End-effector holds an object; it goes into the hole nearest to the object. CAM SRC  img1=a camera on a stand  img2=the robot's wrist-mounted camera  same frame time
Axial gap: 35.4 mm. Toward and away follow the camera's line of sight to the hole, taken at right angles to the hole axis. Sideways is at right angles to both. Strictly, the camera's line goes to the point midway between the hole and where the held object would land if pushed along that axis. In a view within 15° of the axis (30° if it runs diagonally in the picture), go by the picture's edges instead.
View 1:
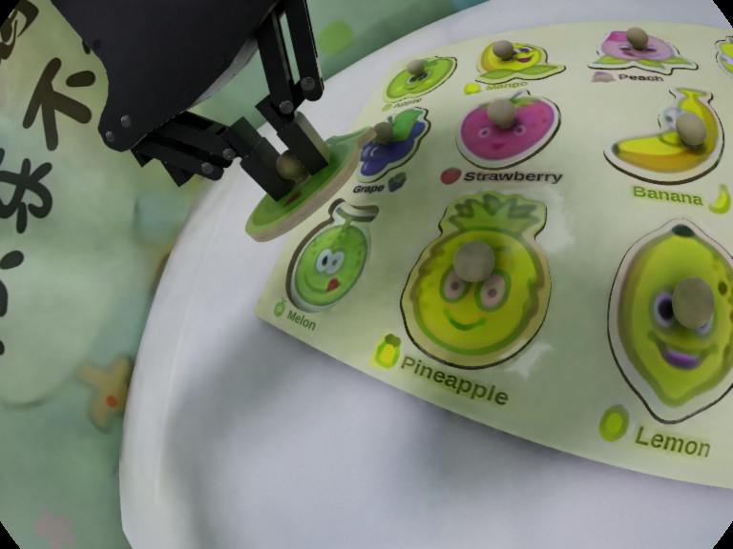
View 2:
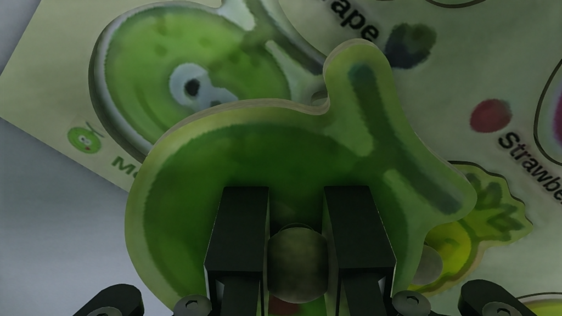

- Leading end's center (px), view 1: [311, 180]
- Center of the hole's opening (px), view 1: [329, 249]
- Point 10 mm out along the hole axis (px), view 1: [314, 238]
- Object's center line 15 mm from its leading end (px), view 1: [286, 151]
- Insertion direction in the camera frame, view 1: [0.58, 0.42, 0.70]
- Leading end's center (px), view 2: [296, 210]
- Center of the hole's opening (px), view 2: [213, 93]
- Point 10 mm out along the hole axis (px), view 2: [205, 116]
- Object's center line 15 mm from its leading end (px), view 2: [300, 265]
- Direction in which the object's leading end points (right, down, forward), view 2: [0.00, -0.45, 0.89]
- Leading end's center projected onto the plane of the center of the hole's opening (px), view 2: [303, 103]
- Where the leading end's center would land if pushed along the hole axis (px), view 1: [365, 227]
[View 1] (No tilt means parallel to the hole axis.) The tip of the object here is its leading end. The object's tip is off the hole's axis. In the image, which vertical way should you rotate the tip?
Up
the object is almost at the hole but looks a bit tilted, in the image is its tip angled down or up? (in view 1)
its tip is angled down.
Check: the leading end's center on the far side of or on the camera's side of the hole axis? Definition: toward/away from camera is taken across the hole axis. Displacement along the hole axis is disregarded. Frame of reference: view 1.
Camera's side
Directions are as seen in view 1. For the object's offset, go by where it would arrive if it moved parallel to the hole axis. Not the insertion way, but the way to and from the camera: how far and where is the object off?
11.4 mm too close to the camera
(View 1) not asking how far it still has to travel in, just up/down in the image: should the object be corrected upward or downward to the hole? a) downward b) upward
a
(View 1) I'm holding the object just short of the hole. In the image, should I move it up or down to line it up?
down
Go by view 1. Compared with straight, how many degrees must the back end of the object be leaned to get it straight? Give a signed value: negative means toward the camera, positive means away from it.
-9.2°
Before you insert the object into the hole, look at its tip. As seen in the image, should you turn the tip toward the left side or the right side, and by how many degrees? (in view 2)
The right side, 1.5 degrees
